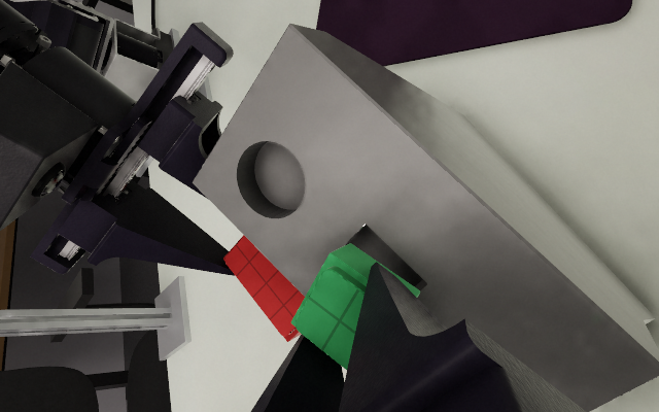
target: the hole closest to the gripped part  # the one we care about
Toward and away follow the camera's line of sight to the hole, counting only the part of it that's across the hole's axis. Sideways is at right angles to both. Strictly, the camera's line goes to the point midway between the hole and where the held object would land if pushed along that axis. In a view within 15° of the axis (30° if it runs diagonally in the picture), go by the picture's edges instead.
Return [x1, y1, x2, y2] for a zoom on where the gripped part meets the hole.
[280, 160, 490, 370]
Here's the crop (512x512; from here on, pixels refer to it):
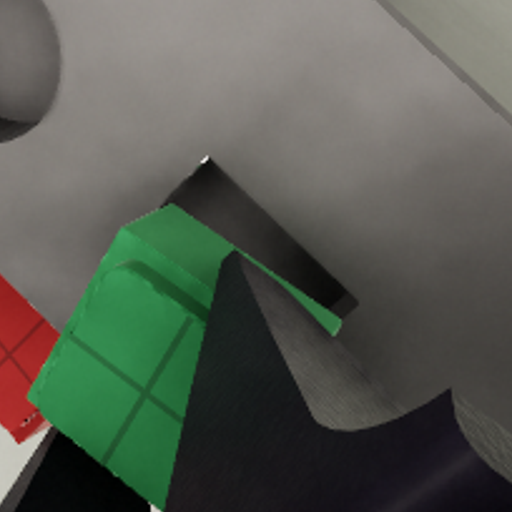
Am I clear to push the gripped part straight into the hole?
No. Tilt the gripped part's back end 6 deg right and 8 deg away from the camera, pivoting on its leading end. Twist it 14 deg clockwise, as seen from its back end. Move the gripped part 3.0 mm left. Then push it straight in.
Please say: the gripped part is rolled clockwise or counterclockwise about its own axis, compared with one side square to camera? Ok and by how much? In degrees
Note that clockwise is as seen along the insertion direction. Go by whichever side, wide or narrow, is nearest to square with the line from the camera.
counterclockwise, 15 deg
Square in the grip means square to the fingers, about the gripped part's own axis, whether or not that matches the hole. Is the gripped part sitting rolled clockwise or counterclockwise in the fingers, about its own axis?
counterclockwise
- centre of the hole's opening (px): (217, 290)
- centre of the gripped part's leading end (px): (204, 340)
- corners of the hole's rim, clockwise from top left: (207, 155), (360, 303), (227, 416), (89, 279)
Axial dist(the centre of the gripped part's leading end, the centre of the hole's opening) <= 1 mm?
no
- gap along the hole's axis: 14.2 mm
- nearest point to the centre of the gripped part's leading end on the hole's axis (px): (189, 328)
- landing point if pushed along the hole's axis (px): (232, 301)
